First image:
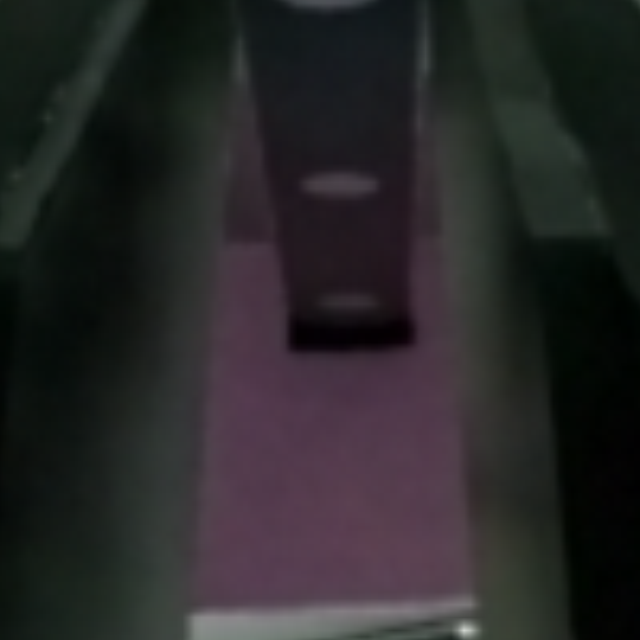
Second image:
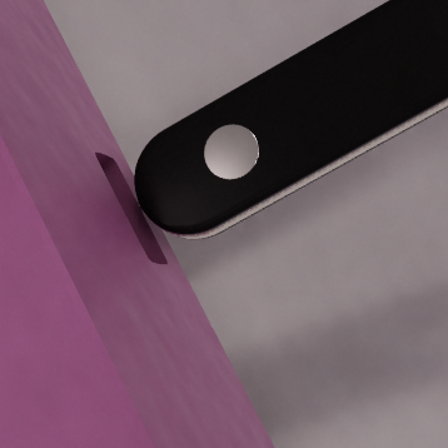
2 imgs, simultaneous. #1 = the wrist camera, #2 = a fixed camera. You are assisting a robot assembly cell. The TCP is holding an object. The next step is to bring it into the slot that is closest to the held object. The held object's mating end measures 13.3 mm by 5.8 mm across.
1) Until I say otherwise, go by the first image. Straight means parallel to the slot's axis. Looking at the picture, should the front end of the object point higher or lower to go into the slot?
higher

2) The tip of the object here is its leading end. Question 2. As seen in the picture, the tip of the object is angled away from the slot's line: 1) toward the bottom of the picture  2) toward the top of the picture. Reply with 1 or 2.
1

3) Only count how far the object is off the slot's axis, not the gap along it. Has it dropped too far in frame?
No
